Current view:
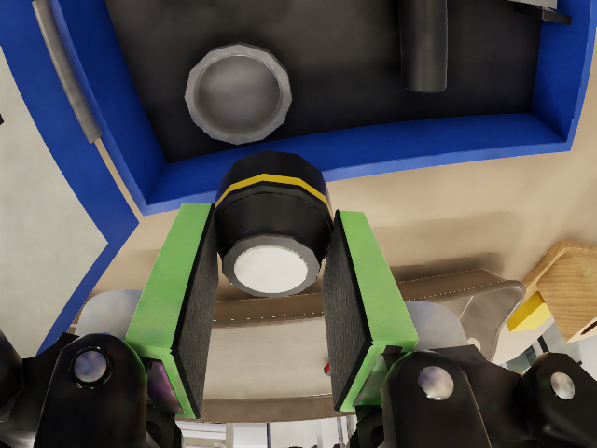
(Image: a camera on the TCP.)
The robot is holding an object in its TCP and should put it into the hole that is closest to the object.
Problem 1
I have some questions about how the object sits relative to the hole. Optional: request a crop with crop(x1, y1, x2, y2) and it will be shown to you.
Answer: crop(120, 0, 430, 310)
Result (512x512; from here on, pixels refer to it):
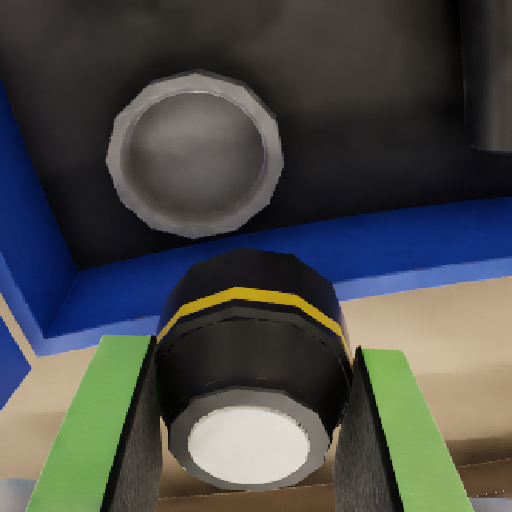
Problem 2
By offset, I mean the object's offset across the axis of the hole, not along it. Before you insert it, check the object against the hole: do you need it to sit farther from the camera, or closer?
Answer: Closer
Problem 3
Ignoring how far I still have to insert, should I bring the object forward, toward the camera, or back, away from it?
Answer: I should bring it forward.
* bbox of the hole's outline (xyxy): [123, 91, 266, 224]
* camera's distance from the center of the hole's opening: 11.4 cm
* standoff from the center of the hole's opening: 42.8 mm
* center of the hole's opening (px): (193, 160)
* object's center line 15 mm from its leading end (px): (250, 392)
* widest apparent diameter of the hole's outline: 144 px
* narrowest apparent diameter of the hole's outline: 133 px
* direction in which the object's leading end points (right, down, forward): [-0.04, -0.67, 0.74]
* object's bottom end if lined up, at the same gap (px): (161, 257)
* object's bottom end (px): (253, 325)
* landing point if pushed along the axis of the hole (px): (254, 211)
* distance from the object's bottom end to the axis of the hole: 18.4 mm
